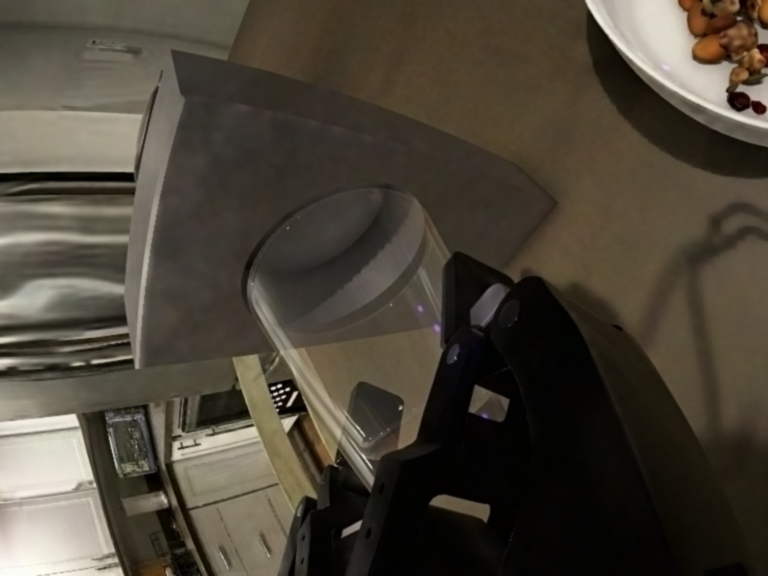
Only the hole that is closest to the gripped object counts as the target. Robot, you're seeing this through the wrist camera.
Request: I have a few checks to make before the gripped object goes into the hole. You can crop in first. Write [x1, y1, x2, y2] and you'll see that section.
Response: [130, 0, 570, 440]
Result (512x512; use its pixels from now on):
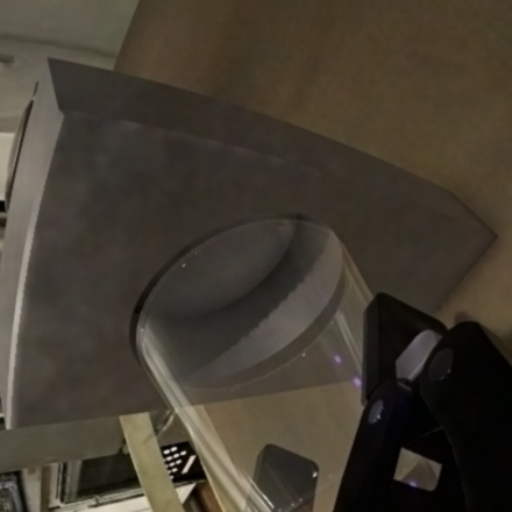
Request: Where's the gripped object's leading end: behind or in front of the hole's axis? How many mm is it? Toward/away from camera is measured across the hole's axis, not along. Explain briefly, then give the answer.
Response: Leading end at x=250, y=317, hole at x=242, y=308
Gap along the axis ≈ 4.8 mm
Pushed straight in, it lands at x=243, y=307
Its miss has a component of 0.9 px toward the viewer
Scale that way ≈ 1.72 px/mm
Offset = 0.9 / 1.72 = 0.5 mm
Final answer: 0.5 mm in front
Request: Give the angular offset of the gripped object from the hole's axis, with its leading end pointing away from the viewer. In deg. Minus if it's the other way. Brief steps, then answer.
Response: If it were straight, the gripped object would be seen about 57° from end-on
It's seen about 52° from end-on
Its tail end leans 57 - 52 = 5° toward the viewer, so its leading end points away from the viewer
Final answer: 5
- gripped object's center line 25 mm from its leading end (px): x=283, y=375
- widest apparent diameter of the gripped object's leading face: 233 px
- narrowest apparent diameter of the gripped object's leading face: 149 px
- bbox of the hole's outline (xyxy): [129, 212, 342, 381]
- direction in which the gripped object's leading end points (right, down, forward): [-0.45, -0.70, 0.55]
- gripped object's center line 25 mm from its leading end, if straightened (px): x=286, y=377
